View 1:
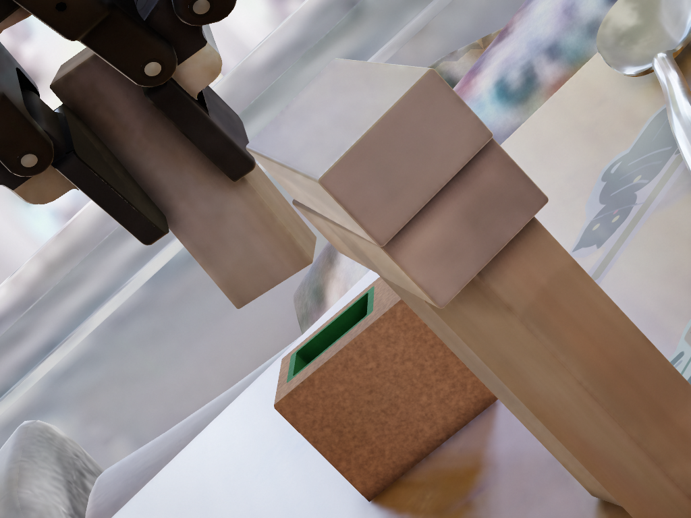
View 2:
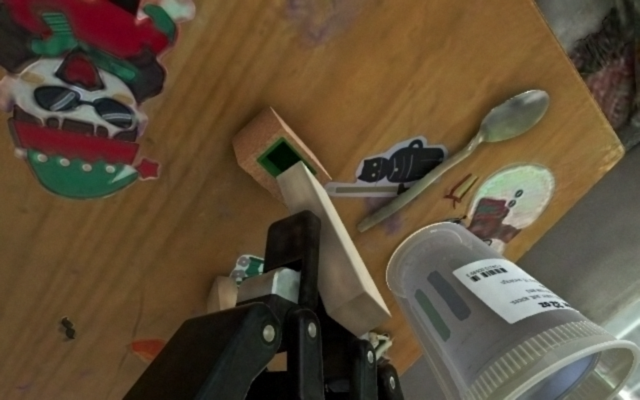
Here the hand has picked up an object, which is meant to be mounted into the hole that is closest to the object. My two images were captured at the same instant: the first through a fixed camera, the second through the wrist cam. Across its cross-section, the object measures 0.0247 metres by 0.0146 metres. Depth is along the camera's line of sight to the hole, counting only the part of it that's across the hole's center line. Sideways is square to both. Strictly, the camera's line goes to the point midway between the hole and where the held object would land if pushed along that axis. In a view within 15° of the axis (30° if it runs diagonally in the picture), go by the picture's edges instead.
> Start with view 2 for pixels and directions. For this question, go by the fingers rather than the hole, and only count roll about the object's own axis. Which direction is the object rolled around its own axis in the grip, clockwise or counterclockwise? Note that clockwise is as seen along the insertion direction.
clockwise
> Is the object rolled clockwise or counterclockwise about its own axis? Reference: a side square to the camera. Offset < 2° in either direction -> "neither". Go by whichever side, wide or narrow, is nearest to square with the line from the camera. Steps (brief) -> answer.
Across its leading end, its midline runs from [289, 192] to [313, 175]
Square to the camera, that would run from [287, 190] to [314, 177]
So it's rolled about 12° counterclockwise
=> counterclockwise
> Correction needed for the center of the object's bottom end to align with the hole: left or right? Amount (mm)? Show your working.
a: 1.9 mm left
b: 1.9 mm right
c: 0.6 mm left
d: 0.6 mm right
Leading end at [301, 183], hole at [287, 166]
Gap along the axis ≈ 21.0 mm
Pushed straight in, it lands at [291, 165]
Its miss has a component of 3.5 px right
Scale that way ≈ 1.87 px/mm
Offset = 3.5 / 1.87 = 1.9 mm
=> a
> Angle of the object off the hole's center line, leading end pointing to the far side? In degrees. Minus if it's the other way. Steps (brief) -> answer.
Leading end at [301, 183]
50 mm back along its center line: [336, 260]
If it were straight, that would be at [336, 246]
The difference has a component of 12.2 px to the far side
At about 1.89 px/mm, that's 12.2 / 1.89 = 6.5 mm
Its tail end leans asin(6.5 / 50) = 7° that way, so its leading end points to the near side
=> -7
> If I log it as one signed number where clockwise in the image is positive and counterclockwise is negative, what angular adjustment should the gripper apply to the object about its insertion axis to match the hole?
-5°
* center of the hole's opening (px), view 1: [330, 334]
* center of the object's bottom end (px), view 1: [278, 274]
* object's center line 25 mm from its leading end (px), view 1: [218, 202]
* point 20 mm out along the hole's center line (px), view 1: [278, 280]
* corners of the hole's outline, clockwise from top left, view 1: [296, 352], [368, 291], [366, 314], [292, 376]
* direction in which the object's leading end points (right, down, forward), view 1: [0.59, 0.73, 0.34]
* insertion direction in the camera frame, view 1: [0.68, 0.70, 0.23]
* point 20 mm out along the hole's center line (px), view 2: [297, 184]
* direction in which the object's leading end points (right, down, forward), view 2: [-0.30, -0.62, 0.73]
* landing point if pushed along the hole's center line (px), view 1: [332, 329]
